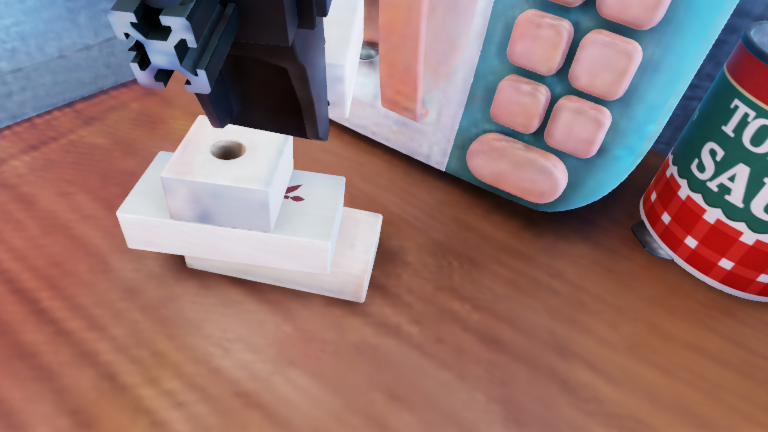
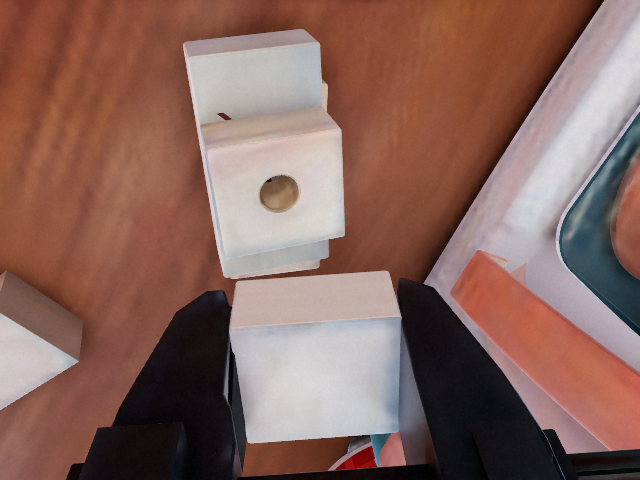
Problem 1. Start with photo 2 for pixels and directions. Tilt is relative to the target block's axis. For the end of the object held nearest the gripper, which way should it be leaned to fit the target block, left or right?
right
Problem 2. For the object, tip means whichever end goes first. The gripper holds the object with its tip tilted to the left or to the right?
The tip is tilted to the right.
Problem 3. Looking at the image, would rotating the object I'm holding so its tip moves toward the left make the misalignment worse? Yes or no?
No
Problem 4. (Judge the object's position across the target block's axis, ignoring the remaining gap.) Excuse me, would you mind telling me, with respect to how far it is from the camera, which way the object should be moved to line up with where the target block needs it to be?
Nearer the camera
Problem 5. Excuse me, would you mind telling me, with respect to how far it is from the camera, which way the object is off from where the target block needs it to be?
Too far from the camera
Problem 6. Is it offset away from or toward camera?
Away
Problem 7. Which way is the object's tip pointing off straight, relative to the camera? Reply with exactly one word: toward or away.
away
